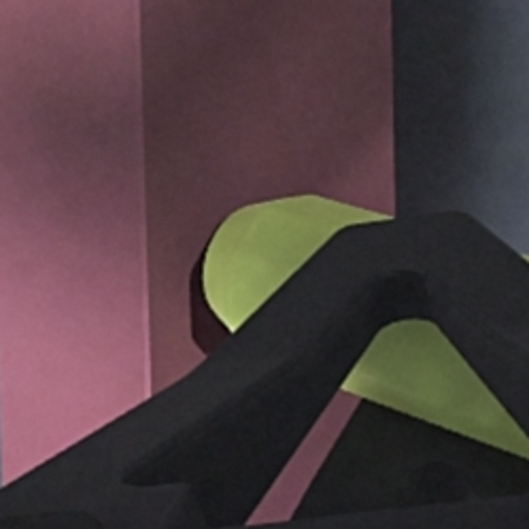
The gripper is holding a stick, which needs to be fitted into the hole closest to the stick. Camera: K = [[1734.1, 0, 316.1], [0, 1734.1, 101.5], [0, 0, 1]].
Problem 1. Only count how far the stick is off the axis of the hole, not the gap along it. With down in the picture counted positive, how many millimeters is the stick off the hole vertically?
-3.6 mm

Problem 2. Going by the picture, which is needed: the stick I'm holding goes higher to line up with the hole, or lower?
lower

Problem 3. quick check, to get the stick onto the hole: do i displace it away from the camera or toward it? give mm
away from the camera, 7.0 mm

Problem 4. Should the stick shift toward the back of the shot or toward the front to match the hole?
Toward the back

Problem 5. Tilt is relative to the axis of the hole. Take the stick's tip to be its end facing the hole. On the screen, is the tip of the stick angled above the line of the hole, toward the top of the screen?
Yes

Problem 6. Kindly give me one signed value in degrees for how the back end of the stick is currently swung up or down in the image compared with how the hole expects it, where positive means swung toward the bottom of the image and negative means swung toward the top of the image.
+8°

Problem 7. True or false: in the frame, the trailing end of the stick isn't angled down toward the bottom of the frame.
False
